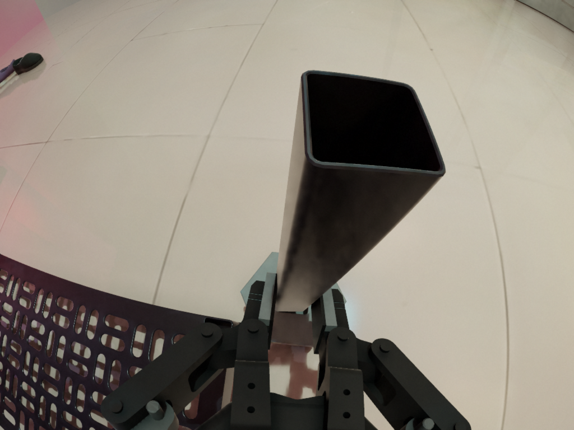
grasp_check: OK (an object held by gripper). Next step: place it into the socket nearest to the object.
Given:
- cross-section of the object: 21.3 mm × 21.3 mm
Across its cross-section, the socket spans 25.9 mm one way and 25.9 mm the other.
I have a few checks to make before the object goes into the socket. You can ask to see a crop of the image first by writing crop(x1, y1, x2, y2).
crop(250, 240, 350, 340)
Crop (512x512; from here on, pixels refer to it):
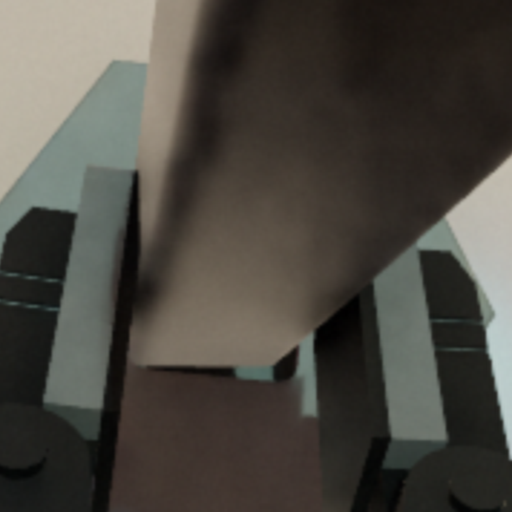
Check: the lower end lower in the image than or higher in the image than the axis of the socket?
lower
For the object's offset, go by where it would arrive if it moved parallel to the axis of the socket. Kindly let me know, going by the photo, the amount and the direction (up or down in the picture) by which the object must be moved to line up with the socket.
Up, 4 mm
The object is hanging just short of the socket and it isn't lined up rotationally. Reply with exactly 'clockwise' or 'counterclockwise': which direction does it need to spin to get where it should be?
clockwise
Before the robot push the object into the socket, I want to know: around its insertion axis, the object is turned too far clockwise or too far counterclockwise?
Too far counterclockwise
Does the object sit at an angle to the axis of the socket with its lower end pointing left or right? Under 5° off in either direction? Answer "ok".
left
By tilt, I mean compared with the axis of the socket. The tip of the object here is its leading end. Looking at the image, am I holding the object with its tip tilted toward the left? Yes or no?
Yes
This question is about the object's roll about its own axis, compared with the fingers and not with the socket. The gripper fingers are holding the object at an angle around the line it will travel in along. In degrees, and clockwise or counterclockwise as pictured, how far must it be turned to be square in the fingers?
6 degrees, clockwise
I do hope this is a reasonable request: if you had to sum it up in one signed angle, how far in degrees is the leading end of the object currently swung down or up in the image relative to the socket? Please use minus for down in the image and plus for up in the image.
+2°
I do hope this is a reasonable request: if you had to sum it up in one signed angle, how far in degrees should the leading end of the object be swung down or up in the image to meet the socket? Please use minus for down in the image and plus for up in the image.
-2°
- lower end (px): [204, 290]
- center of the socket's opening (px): [219, 293]
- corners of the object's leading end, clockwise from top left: [128, 214], [279, 217], [281, 366], [125, 365]
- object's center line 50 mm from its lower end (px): [240, 217]
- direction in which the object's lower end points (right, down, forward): [-0.07, 0.43, 0.90]
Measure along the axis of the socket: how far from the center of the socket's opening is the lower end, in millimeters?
Can't tell exactly from nearly end-on: about 15 to 38 mm. A look from the side would help.
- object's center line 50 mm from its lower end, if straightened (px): [186, 197]
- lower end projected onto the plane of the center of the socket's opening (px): [209, 318]
